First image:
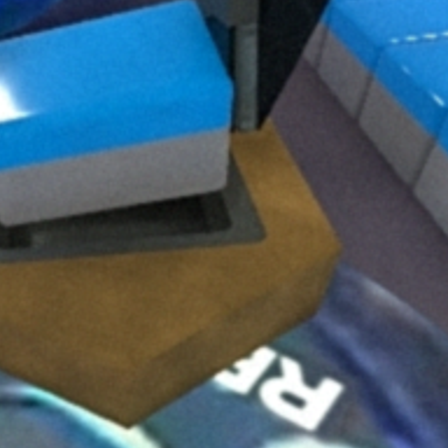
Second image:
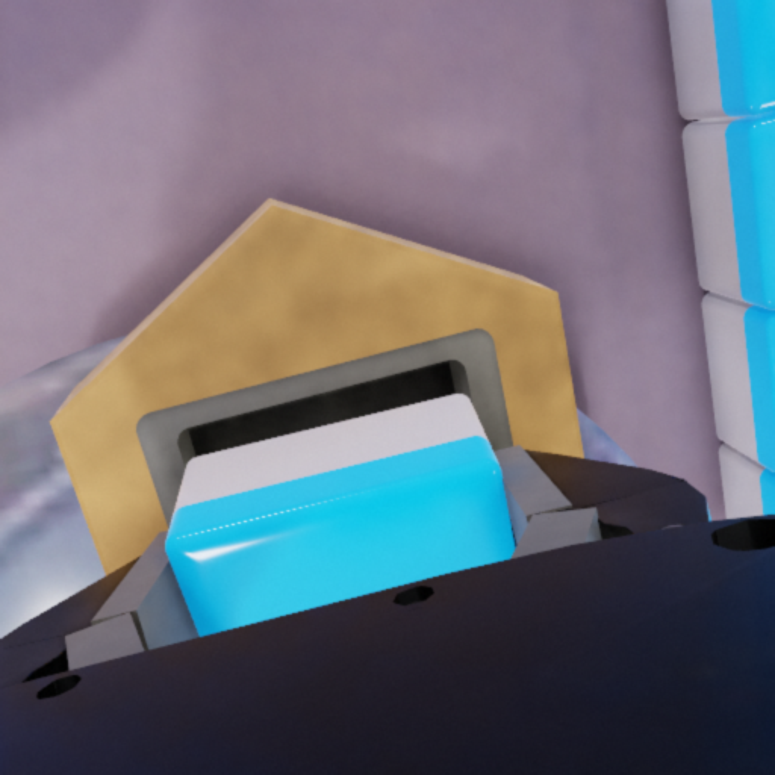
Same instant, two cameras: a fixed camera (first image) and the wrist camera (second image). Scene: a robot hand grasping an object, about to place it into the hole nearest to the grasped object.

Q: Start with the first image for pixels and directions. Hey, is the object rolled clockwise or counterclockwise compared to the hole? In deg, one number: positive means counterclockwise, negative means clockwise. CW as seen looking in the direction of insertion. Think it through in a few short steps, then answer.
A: Across its leading end, its midline runs from [2, 178] to [209, 139]
Matched to the hole, that would run from [2, 176] to [209, 140]
So it's rolled about 1° counterclockwise
Answer: 1
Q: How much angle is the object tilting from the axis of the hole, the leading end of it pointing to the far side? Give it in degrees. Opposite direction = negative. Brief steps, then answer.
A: Leading end at [102, 159]
20 mm back along its center line: [90, 90]
If it were straight, that would be at [98, 83]
The difference has a component of 4.8 px to the near side
At about 2.21 px/mm, that's 4.8 / 2.21 = 2.2 mm
Its rear end leans asin(2.2 / 20) = 6° that way, so its leading end points to the far side
Answer: 6
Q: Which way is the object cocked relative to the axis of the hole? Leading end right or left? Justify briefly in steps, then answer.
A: Leading end at [102, 159]
20 mm back along its center line: [90, 90]
If it were straight, that would be at [98, 83]
The difference has a component of 8.0 px left
At about 4.6 px/mm, that's 8.0 / 4.6 = 1.7 mm
Its rear end leans asin(1.7 / 20) = 5° that way, so its leading end points right
Answer: right
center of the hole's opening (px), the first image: [104, 187]
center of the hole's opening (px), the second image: [345, 490]
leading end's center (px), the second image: [349, 509]
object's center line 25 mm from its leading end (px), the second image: [357, 592]
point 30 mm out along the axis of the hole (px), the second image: [366, 563]
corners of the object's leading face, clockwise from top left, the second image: [183, 456], [467, 387], [501, 556], [242, 619]
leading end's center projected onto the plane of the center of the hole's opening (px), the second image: [344, 491]
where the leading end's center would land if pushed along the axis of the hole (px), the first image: [103, 187]
